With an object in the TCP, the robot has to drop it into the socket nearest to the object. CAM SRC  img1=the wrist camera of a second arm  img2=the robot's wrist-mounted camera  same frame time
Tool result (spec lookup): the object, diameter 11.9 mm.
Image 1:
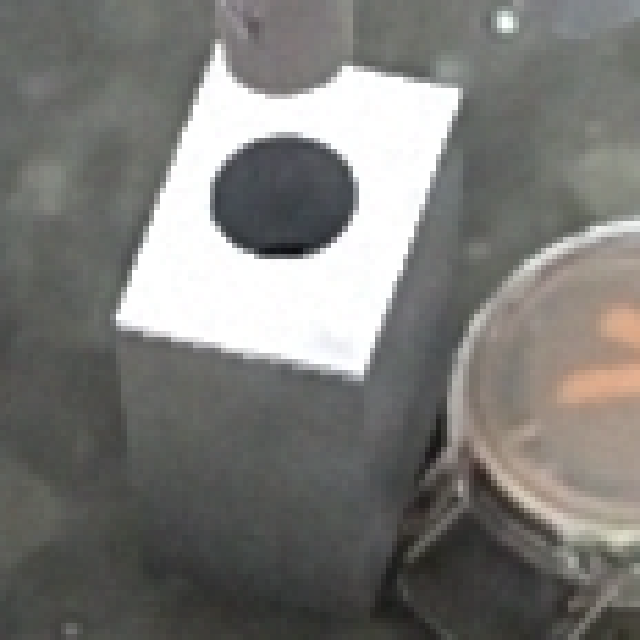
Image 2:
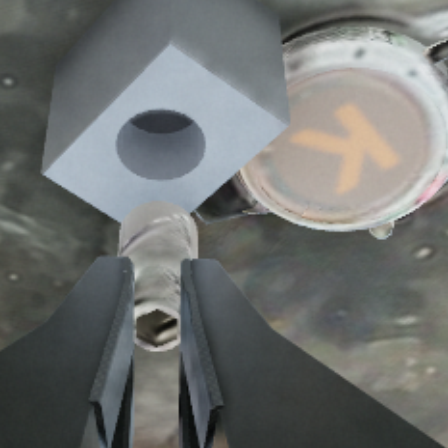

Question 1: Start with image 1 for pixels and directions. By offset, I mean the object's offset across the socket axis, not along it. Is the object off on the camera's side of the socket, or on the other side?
the camera's side

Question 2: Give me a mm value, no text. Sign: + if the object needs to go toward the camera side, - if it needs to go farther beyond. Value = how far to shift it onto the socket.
-3

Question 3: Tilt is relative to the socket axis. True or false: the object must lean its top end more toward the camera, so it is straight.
True
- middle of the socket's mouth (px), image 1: (283, 197)
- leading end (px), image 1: (288, 56)
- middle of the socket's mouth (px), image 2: (160, 145)
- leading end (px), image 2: (158, 232)
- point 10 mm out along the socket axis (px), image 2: (159, 184)
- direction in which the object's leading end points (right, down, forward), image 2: [0.10, -0.51, 0.85]
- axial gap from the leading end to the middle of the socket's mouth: 18 mm
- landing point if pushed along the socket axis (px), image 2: (160, 160)
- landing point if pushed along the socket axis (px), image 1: (294, 220)

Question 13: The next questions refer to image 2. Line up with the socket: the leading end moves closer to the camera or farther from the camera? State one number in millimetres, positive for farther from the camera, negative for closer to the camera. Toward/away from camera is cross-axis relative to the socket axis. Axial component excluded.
-3

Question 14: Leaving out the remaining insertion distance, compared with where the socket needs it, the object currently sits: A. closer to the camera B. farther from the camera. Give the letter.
B
